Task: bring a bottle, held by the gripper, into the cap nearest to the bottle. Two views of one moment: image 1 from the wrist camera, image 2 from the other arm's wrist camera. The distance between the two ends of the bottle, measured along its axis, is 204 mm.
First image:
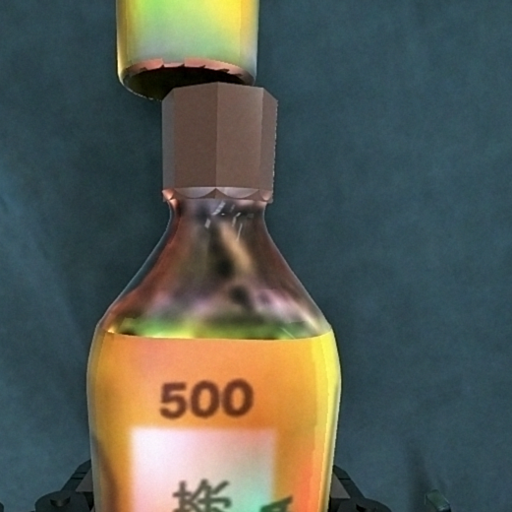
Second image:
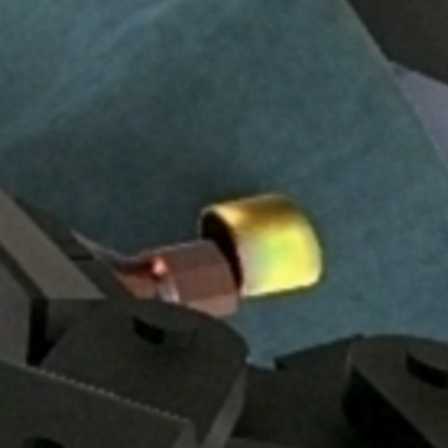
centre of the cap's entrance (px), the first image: [187, 87]
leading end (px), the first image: [219, 100]
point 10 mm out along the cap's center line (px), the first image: [187, 132]
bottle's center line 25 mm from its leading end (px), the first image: [217, 210]
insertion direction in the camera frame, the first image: [0.02, -0.96, -0.28]
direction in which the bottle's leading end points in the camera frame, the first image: [0.01, -0.96, -0.27]
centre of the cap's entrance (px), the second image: [220, 251]
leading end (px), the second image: [217, 276]
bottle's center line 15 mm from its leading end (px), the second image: [176, 284]
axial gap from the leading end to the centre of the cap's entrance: 3.5 mm
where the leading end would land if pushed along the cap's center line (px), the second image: [226, 274]
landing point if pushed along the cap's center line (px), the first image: [219, 84]
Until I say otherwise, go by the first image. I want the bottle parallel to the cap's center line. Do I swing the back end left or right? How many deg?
0°
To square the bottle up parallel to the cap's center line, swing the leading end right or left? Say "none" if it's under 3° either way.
none
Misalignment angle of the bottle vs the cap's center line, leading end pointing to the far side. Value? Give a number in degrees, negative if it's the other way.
0
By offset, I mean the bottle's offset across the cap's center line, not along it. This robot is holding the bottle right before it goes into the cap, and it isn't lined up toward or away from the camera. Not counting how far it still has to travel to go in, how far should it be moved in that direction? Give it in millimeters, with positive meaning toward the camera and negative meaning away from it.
-2.6 mm
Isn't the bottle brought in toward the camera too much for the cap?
Yes
